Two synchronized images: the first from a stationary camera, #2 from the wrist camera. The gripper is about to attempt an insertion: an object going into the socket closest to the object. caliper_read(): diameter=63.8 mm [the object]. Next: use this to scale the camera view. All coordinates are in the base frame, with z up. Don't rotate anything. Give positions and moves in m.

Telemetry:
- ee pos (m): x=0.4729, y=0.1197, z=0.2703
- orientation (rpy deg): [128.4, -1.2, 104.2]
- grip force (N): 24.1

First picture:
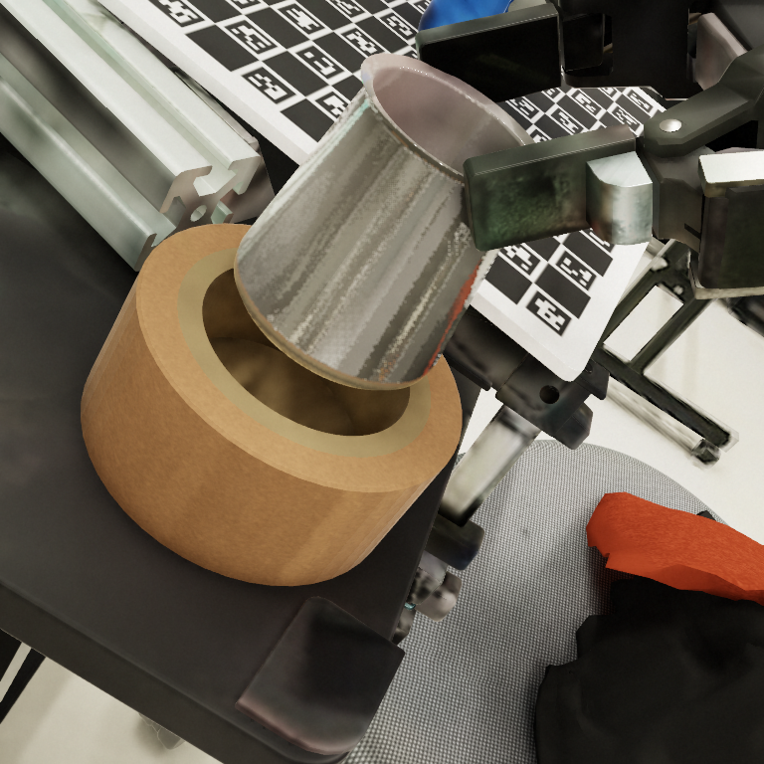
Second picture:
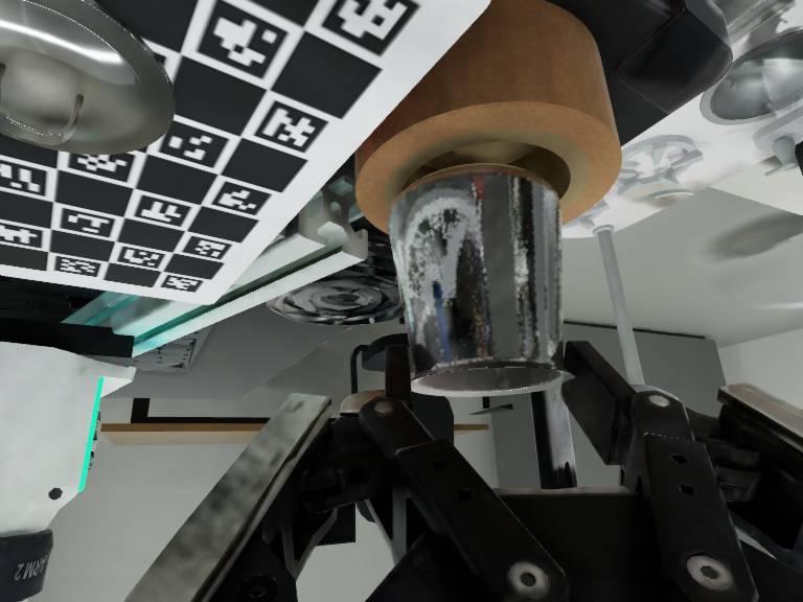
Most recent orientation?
[128.4, -1.2, 104.2]
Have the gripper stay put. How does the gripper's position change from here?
x=0.0000, y=0.0000, z=0.0000
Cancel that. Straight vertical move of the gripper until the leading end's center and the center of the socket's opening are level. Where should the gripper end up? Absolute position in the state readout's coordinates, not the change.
x=0.4729, y=0.1197, z=0.2634
